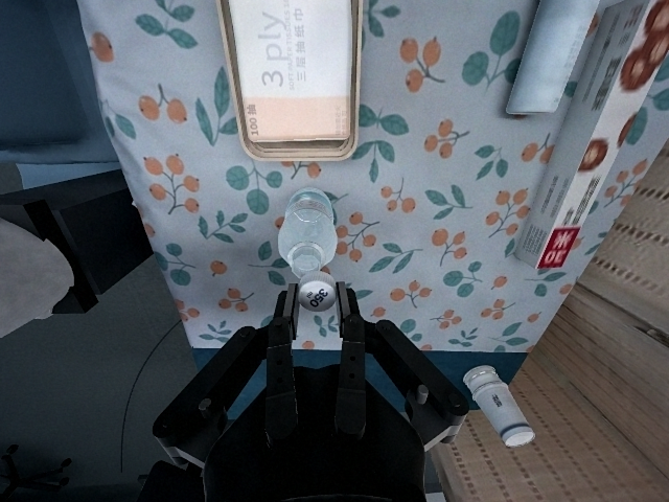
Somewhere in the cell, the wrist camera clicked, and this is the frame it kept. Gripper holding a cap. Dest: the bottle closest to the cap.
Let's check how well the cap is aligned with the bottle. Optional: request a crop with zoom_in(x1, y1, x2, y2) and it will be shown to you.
zoom_in(250, 230, 360, 340)
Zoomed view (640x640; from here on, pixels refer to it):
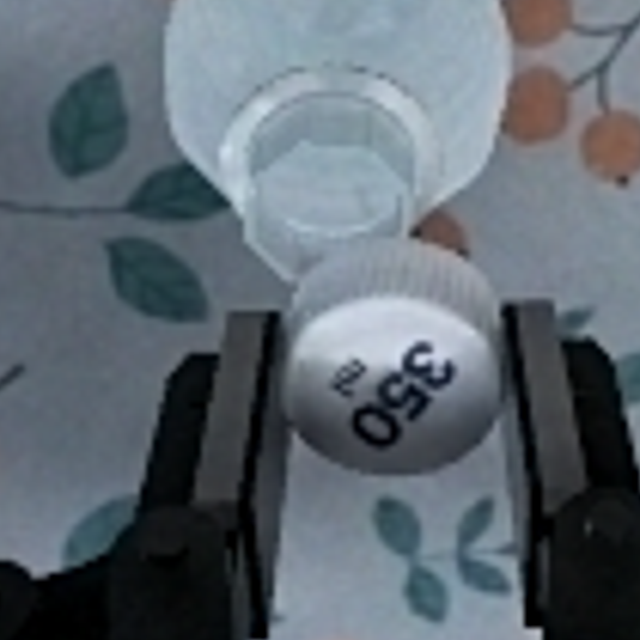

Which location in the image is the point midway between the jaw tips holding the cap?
(393, 390)

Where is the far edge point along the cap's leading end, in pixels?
(393, 412)

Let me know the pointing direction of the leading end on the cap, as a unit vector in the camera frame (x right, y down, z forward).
[-0.01, -0.46, 0.89]

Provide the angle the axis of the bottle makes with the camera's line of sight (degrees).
32 deg

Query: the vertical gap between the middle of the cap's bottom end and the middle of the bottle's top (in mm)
7.5 mm

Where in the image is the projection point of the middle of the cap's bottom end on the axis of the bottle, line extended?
(326, 247)

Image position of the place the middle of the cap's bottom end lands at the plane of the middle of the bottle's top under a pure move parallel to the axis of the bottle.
(396, 296)

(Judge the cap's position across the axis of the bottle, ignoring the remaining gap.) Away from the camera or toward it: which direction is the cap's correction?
Toward the camera.

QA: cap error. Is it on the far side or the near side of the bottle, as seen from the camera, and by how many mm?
Far side, 13.0 mm

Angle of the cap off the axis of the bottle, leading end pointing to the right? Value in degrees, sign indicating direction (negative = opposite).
+3

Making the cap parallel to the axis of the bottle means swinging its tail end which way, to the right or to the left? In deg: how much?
Right, 3 deg
